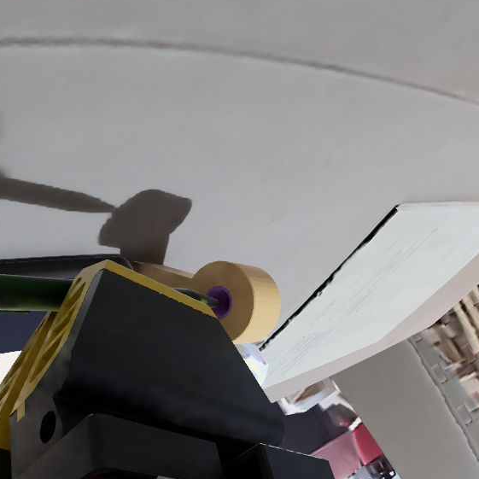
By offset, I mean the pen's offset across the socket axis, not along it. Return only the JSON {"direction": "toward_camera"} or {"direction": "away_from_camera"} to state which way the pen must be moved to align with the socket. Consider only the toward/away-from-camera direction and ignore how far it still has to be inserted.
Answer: {"direction": "away_from_camera"}
